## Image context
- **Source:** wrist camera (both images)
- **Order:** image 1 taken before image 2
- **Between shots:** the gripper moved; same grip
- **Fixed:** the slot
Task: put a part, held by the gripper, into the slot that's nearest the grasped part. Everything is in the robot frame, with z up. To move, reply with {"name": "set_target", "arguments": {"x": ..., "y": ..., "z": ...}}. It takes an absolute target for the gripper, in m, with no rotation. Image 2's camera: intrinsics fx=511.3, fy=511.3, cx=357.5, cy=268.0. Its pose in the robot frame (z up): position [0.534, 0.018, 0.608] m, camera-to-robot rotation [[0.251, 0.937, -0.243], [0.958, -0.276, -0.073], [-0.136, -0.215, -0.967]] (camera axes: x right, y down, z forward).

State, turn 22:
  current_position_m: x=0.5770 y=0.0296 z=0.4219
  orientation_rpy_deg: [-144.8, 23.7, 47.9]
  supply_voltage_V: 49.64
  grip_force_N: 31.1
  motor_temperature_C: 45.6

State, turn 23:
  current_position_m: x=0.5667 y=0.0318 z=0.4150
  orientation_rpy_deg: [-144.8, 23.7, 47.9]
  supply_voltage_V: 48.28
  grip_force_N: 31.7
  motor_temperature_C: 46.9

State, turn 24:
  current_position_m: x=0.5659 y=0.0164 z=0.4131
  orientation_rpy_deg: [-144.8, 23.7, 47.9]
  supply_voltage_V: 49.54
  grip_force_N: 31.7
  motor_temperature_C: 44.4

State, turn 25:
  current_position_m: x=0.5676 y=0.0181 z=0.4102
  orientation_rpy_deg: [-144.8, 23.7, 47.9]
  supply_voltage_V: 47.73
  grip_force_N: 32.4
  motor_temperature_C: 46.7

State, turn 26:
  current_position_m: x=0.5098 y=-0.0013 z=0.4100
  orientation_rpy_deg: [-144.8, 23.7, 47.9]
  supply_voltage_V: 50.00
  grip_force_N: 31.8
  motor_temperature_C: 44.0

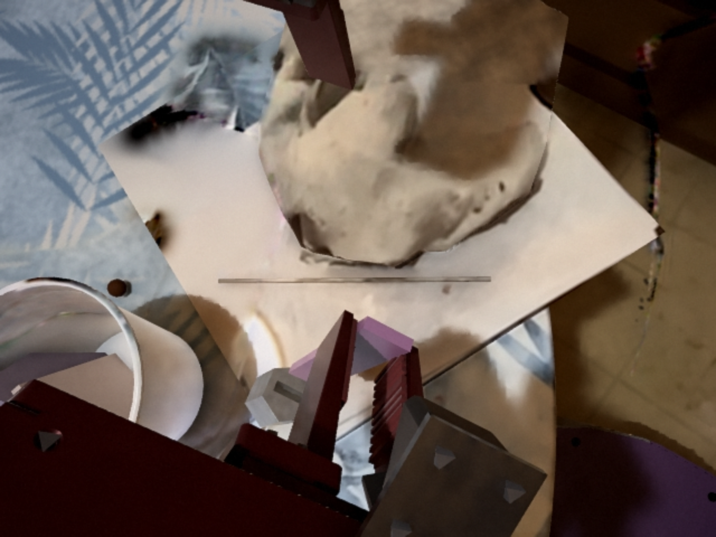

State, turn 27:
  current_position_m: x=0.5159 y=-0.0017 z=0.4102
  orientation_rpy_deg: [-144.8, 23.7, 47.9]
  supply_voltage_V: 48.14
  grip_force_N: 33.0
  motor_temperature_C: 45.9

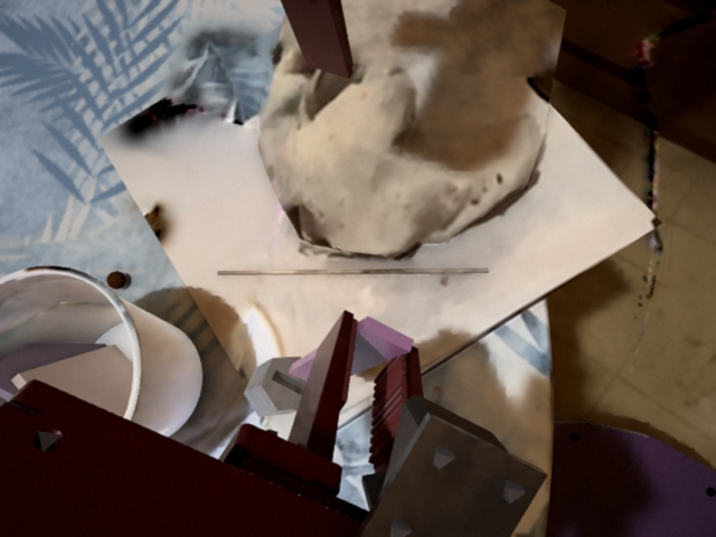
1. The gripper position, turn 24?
x=0.5659 y=0.0164 z=0.4131

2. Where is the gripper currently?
x=0.5159 y=-0.0017 z=0.4102
